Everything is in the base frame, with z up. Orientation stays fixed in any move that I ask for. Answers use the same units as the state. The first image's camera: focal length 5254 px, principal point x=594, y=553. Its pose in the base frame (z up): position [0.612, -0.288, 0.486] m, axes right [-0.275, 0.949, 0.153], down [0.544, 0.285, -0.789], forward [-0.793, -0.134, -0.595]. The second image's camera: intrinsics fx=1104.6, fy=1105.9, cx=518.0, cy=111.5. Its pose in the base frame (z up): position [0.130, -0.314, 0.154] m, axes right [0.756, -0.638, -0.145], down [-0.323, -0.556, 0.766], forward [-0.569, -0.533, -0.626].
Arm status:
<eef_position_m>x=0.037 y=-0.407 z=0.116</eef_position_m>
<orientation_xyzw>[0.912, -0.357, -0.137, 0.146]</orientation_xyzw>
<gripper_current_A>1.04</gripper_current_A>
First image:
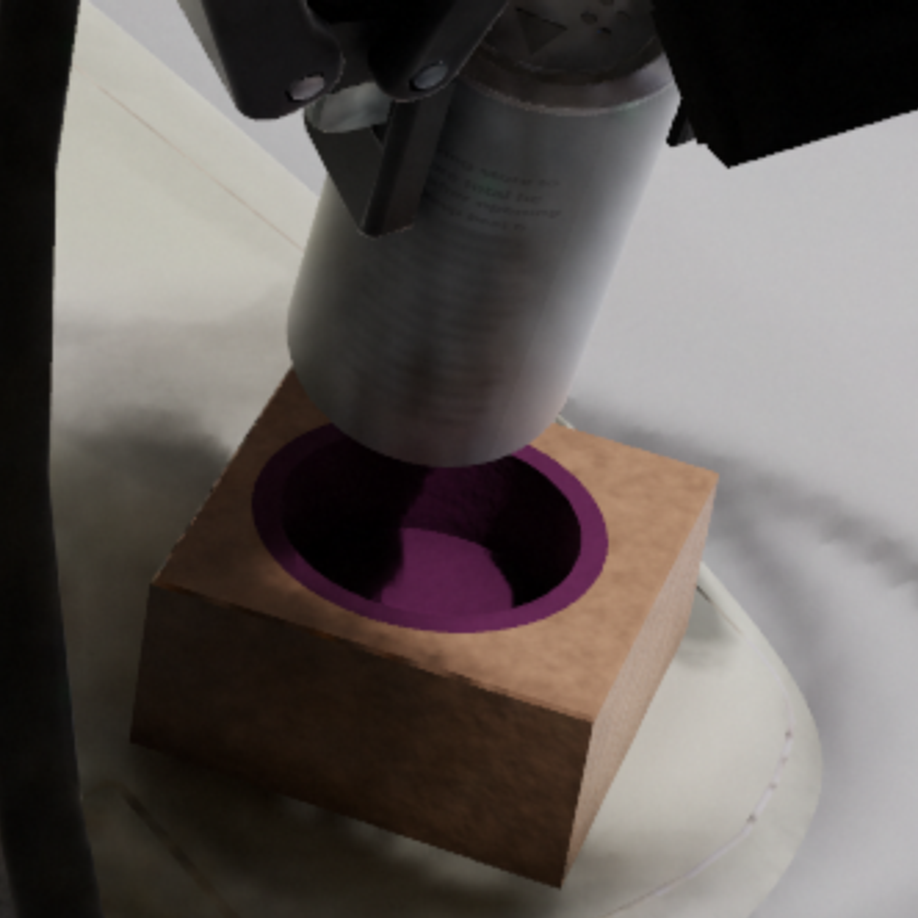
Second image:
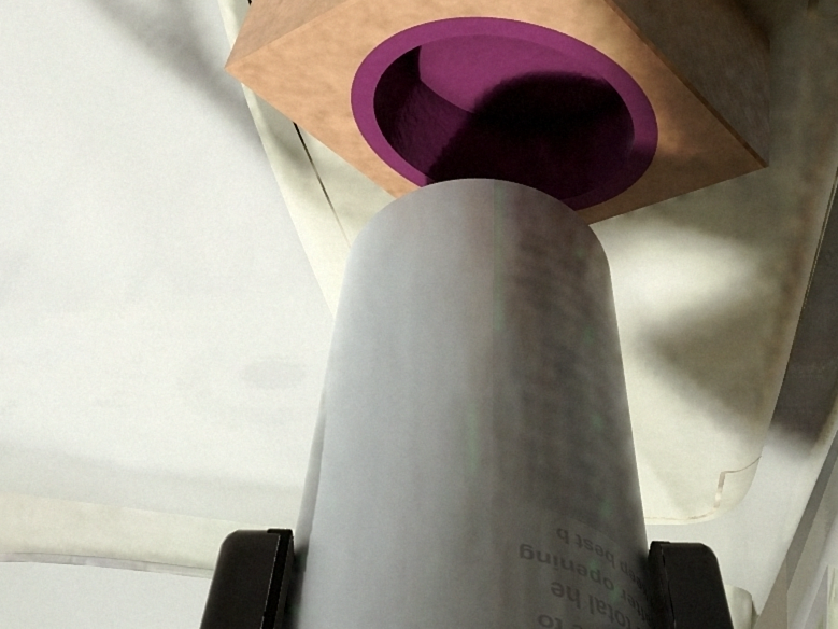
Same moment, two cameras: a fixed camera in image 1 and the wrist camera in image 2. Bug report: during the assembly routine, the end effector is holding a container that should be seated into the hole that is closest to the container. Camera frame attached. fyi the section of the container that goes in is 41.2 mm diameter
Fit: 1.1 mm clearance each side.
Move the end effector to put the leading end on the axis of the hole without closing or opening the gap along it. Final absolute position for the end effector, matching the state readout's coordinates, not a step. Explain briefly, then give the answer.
Now at x=0.037 y=-0.407 z=0.116
Move by x=0.004 y=0.005 z=0.000
x: 0.037 + 0.004 = 0.041
y: -0.407 + 0.005 = -0.402
z: 0.116 + 0.000 = 0.116
Answer: x=0.041 y=-0.402 z=0.116

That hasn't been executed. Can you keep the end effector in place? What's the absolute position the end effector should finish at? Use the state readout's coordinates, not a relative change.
x=0.037 y=-0.407 z=0.116
